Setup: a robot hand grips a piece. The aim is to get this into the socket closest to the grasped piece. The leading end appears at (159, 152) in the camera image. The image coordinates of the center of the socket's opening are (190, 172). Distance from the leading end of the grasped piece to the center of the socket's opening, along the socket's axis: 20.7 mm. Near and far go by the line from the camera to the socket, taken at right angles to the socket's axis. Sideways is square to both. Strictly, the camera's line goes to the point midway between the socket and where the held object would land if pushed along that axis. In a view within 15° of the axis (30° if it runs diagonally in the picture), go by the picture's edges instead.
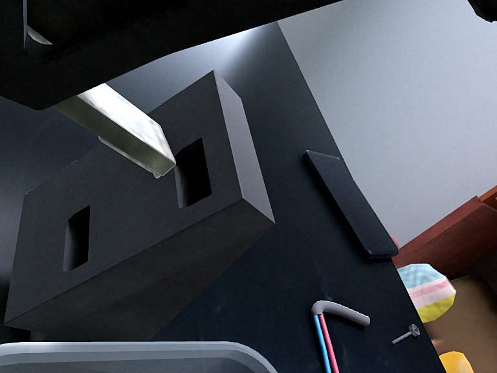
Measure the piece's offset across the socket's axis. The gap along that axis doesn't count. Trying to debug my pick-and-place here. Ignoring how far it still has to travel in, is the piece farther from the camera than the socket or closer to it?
Closer
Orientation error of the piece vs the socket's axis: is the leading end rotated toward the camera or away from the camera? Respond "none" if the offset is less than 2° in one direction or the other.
none
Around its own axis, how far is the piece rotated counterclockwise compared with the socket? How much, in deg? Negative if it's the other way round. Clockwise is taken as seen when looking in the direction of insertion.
13
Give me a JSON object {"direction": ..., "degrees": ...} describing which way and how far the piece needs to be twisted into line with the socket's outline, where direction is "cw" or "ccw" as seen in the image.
{"direction": "cw", "degrees": 13}
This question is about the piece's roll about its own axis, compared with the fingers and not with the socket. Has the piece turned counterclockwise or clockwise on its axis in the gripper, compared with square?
counterclockwise
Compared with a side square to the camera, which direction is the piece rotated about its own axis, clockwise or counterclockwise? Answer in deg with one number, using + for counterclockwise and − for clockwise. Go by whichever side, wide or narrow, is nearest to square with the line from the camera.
-21
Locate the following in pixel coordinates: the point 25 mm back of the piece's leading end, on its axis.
(93, 106)
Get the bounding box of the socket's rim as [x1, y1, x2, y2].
[173, 138, 211, 207]
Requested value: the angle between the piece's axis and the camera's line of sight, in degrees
55°
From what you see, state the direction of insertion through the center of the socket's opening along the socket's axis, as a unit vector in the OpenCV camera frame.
[0.51, 0.43, 0.74]
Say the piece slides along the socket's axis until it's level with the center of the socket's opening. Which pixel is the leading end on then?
(199, 181)
